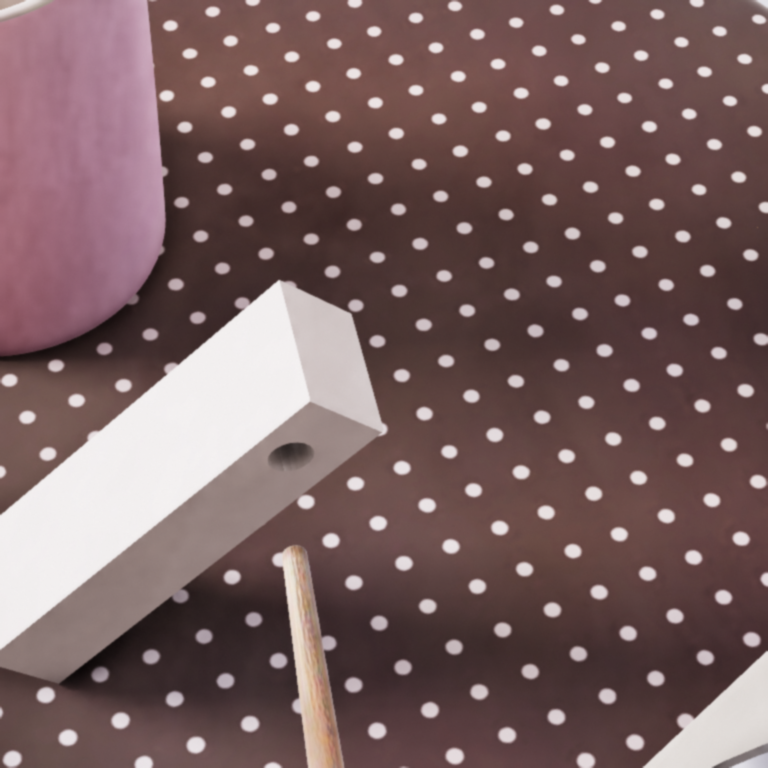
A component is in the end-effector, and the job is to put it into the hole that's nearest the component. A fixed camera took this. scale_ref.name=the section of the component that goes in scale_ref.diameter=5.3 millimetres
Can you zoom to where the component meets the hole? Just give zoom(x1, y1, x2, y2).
zoom(170, 350, 500, 680)
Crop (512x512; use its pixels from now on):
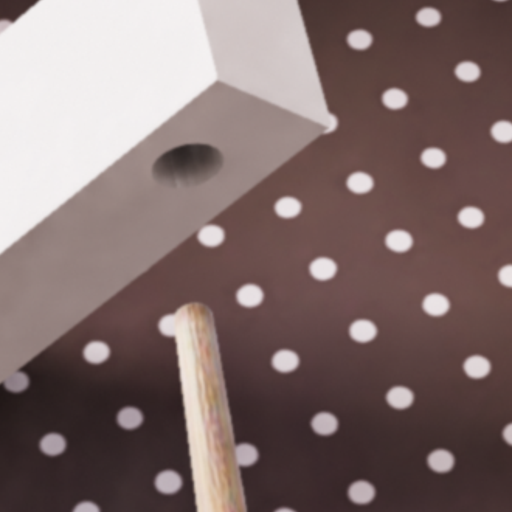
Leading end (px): (192, 314)
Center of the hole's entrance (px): (187, 166)
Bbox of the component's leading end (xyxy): [173, 301, 212, 326]
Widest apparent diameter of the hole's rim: 74 px
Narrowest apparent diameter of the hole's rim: 42 px
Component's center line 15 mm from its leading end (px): (206, 408)
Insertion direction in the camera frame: [-0.22, -0.78, 0.59]
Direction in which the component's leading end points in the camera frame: [-0.14, -0.71, 0.69]
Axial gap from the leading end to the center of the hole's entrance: 21.9 mm
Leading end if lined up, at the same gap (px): (222, 308)
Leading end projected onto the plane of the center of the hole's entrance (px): (158, 171)
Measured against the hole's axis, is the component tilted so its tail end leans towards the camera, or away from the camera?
Towards
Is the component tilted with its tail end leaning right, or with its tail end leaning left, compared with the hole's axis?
Left
